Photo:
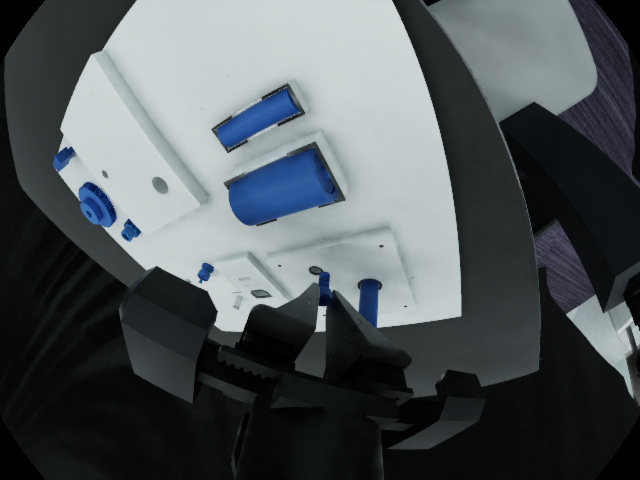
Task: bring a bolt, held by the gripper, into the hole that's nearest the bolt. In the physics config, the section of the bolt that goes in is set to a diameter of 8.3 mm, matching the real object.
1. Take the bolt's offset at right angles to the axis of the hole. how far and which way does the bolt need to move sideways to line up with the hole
8 mm left

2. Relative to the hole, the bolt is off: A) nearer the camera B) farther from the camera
A

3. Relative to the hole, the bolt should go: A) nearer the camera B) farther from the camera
B

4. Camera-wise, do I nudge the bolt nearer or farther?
farther

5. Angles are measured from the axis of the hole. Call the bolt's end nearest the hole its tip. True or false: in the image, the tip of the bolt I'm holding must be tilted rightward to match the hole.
True

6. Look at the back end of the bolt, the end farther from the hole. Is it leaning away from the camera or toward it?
Toward it
